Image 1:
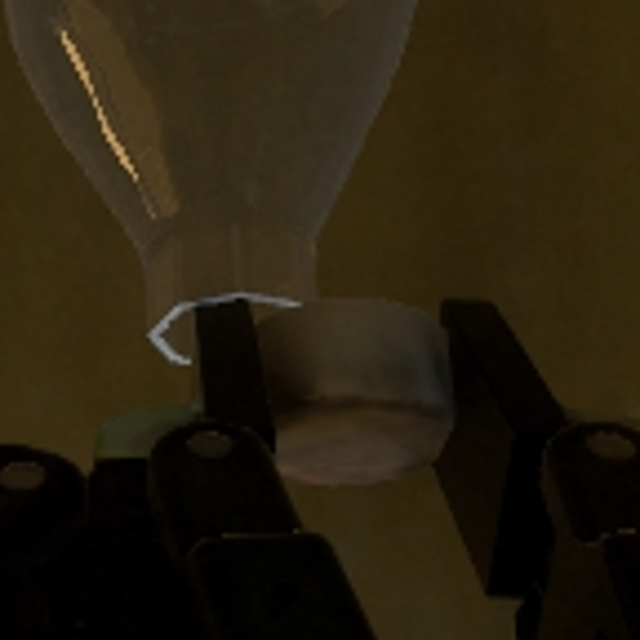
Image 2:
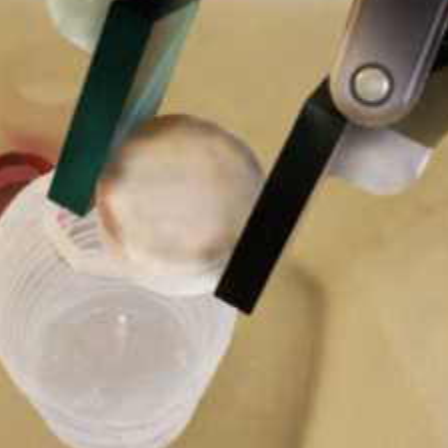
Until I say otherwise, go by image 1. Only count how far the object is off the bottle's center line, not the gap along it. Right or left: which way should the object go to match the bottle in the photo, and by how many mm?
Left, 14 mm
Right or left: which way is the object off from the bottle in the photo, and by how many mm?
Right, 14 mm
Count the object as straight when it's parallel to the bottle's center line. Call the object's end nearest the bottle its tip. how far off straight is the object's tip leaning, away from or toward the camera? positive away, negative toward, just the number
+4°
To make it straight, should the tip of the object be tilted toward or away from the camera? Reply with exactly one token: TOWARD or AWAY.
TOWARD
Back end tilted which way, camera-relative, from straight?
Toward the camera.
